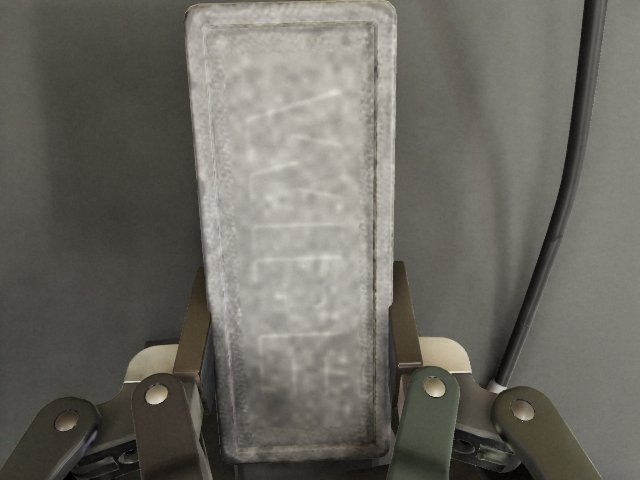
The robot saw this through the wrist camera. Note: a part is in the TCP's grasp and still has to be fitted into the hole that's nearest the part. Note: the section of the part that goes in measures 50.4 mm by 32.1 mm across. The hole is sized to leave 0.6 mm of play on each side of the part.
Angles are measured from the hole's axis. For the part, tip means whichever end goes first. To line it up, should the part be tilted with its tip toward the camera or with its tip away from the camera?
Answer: Tilt it 3° with its tip away from the camera.
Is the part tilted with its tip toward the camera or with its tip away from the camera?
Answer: It's tilted 3° with its tip toward the camera.
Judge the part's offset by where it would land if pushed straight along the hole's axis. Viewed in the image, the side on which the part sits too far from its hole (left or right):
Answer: Left
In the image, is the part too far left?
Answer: Yes
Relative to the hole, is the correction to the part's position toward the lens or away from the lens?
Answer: Toward the lens
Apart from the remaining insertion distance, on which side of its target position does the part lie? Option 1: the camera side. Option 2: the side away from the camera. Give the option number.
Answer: 2
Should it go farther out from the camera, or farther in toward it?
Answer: Farther in toward the camera, 1.5 mm.
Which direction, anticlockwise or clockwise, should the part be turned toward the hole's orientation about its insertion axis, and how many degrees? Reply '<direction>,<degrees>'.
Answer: anticlockwise,11
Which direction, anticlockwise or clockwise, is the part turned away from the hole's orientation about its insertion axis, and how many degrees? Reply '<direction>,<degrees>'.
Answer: clockwise,11
